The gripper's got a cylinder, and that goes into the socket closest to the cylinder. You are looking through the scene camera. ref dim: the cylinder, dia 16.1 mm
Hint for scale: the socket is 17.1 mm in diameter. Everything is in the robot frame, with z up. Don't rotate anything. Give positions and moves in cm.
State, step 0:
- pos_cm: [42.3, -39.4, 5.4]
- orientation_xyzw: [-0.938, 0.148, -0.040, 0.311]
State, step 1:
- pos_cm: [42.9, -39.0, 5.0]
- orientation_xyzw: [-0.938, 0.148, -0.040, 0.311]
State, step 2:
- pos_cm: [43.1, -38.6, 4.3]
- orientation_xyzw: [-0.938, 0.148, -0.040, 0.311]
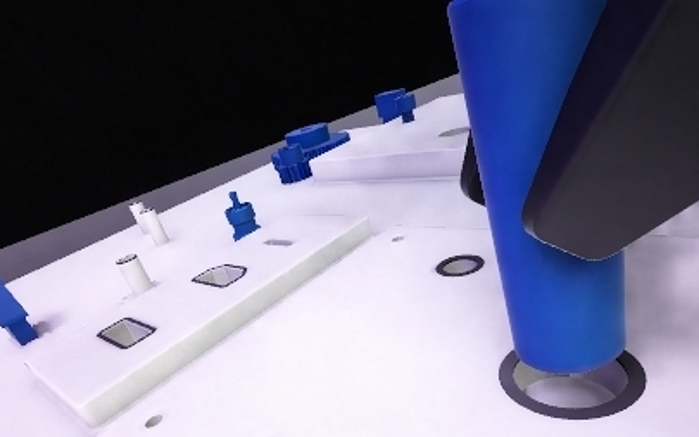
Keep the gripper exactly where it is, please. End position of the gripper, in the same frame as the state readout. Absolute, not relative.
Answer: [43.1, -38.6, 4.3]
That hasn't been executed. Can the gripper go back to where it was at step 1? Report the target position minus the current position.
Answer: [-0.2, -0.4, 0.7]
